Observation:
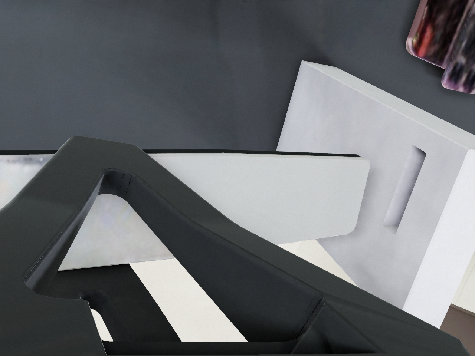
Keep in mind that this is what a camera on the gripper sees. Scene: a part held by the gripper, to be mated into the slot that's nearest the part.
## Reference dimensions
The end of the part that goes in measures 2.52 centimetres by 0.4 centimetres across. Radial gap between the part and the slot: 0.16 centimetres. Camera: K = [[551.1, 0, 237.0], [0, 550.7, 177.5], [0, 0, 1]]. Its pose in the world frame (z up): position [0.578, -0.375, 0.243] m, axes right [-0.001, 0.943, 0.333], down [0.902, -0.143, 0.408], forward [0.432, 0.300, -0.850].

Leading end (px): (359, 196)
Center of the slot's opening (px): (403, 190)
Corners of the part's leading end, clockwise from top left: (364, 159), (374, 163), (355, 232), (345, 227)
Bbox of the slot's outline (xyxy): [382, 144, 427, 235]
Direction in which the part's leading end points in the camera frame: [0.81, -0.01, 0.59]
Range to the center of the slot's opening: 18.1 cm
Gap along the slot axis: 15.1 mm
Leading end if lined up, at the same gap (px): (364, 186)
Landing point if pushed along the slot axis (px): (398, 200)

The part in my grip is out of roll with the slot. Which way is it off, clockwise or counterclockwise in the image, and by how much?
Counterclockwise, by 5.1°.

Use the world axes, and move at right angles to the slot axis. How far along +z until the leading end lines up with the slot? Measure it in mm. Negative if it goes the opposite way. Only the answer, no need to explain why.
0.5

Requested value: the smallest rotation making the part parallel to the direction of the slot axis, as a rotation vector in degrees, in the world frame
[13, -3, 0]

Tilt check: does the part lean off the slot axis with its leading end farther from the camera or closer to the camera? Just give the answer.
Farther

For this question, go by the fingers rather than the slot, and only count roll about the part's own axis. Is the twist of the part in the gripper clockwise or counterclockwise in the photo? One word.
counterclockwise

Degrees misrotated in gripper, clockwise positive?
-17.3°

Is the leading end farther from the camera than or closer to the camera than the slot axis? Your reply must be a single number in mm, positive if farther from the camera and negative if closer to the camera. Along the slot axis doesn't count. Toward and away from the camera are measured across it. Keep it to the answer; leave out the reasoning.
1.8

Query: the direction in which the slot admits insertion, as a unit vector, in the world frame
[0.25, 0.97, 0.00]

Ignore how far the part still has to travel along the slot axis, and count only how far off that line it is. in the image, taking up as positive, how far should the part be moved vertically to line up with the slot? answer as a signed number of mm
+3.1 mm

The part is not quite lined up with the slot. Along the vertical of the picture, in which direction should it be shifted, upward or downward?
Upward
